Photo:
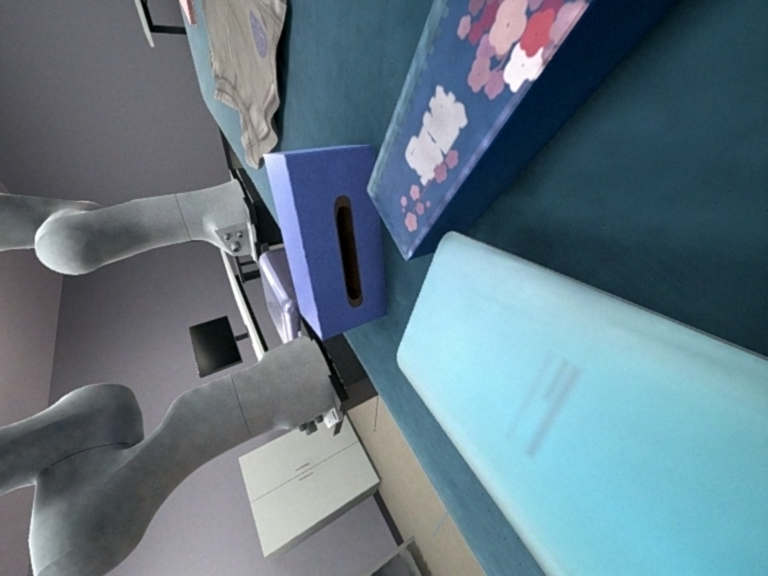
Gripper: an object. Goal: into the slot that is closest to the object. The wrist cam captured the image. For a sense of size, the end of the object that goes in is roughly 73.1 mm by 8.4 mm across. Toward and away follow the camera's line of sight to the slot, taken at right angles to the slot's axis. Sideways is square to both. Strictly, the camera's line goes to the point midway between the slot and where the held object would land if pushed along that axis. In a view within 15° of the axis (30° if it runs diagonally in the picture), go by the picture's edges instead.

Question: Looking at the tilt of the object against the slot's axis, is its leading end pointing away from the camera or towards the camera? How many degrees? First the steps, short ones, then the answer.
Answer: Leading end at [420, 299]
50 mm back along its center line: [487, 355]
If it were straight, that would be at [503, 349]
The difference has a component of 8.8 px towards the camera
At about 1.43 px/mm, that's 8.8 / 1.43 = 6.2 mm
Its back end leans asin(6.2 / 50) = 7° that way, so its leading end points away from the camera
So: Away, 7°

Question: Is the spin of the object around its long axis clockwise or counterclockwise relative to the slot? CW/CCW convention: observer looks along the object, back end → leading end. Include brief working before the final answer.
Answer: Across its leading end, its midline runs from [398, 357] to [445, 234]
Matched to the slot, that would run from [422, 353] to [418, 234]
So it's rolled about 25° clockwise
So: Clockwise

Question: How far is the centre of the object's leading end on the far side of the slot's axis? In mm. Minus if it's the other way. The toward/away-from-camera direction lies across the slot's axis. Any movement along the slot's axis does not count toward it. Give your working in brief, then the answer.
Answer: Leading end at [420, 299], slot at [349, 256]
Gap along the axis ≈ 101.6 mm
Pushed straight in, it lands at [337, 249]
Its miss has a component of 14.1 px towards the camera
Scale that way ≈ 1.16 px/mm
Offset = 14.1 / 1.16 = 12.2 mm
So: -12.2

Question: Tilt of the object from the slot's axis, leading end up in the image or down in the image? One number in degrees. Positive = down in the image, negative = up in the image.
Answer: -6

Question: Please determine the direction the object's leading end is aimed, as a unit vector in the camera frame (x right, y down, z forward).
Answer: [-0.38, -0.37, 0.84]

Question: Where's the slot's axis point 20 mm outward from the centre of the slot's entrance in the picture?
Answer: [361, 263]
